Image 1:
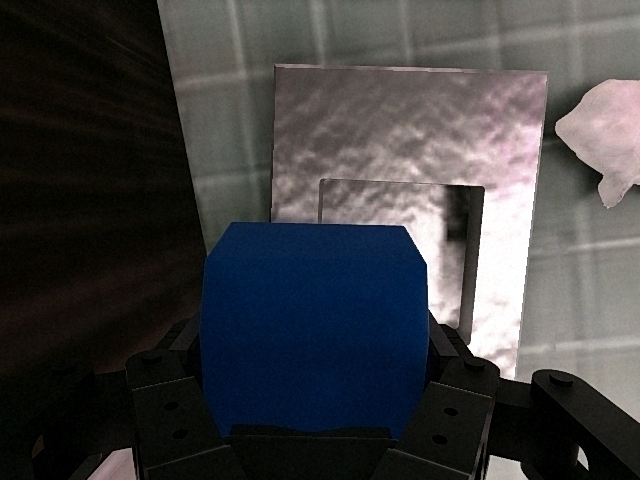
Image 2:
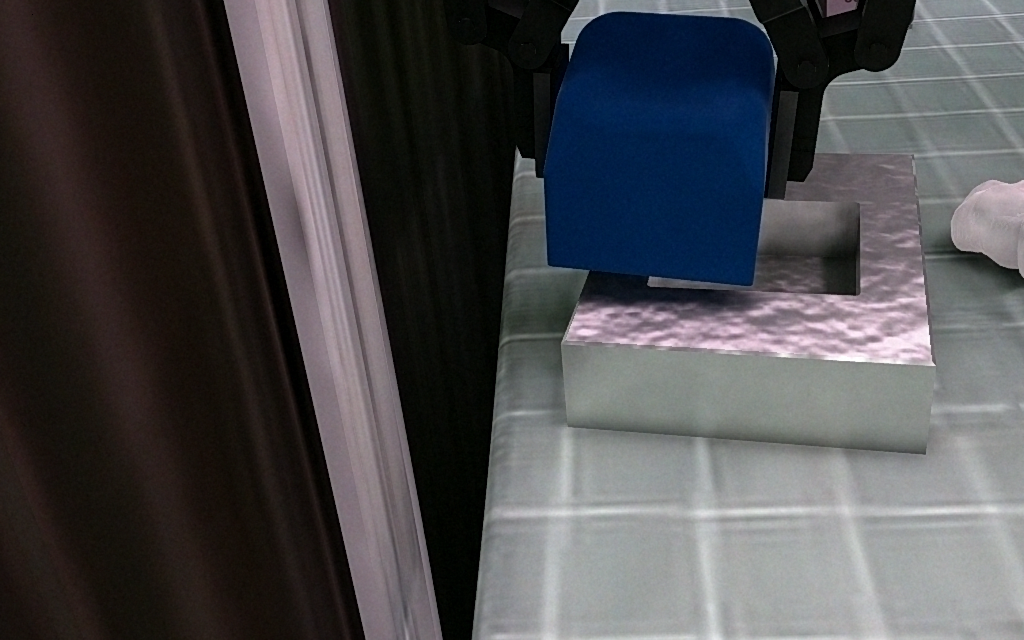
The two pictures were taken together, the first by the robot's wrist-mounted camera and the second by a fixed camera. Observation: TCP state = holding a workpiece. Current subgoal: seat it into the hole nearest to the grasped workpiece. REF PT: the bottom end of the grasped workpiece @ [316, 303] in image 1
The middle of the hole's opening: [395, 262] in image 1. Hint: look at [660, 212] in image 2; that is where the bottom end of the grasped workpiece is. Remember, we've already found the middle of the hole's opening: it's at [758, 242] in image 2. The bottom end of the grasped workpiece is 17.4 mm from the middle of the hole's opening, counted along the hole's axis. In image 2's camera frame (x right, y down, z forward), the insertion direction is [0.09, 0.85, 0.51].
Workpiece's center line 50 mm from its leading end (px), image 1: [313, 386]
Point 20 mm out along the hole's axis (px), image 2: [759, 188]
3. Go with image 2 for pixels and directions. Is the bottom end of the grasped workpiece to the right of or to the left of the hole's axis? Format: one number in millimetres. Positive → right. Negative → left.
-32
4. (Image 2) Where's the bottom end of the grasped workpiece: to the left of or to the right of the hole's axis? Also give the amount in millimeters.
Left, 32 mm
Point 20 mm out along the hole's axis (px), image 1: [400, 272]
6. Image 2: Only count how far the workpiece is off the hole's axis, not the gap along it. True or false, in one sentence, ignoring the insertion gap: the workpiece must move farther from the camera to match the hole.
True, it must move farther from the camera.
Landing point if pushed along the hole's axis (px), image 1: [320, 292]
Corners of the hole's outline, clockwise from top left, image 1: [319, 178], [485, 186], [470, 346], [312, 334]
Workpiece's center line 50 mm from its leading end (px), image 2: [666, 79]
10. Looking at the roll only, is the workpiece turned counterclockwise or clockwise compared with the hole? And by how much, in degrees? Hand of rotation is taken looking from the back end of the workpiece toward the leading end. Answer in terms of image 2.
Counterclockwise, 1°
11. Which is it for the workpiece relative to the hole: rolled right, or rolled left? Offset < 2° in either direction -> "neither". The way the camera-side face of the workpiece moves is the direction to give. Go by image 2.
neither
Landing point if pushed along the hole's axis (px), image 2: [661, 259]
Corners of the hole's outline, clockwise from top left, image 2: [673, 197], [859, 202], [860, 295], [646, 286]
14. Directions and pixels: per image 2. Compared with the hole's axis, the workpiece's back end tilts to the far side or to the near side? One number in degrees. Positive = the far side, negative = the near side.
-12
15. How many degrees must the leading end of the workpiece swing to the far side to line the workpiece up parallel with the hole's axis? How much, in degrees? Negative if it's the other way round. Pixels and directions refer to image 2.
-12
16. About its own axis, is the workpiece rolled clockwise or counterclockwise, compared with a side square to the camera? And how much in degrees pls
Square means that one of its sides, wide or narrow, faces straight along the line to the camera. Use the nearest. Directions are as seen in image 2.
Clockwise, 5°
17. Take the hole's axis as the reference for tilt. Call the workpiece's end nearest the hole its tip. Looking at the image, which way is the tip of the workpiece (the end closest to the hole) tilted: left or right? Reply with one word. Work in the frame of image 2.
left
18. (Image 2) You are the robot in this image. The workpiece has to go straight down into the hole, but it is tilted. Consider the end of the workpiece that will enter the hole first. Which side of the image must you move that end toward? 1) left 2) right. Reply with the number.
2
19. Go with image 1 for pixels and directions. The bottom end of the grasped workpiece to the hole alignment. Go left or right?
Right
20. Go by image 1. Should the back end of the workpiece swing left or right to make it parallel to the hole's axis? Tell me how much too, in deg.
Left, 4°
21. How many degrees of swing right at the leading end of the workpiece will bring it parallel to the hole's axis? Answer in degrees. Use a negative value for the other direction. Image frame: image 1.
4
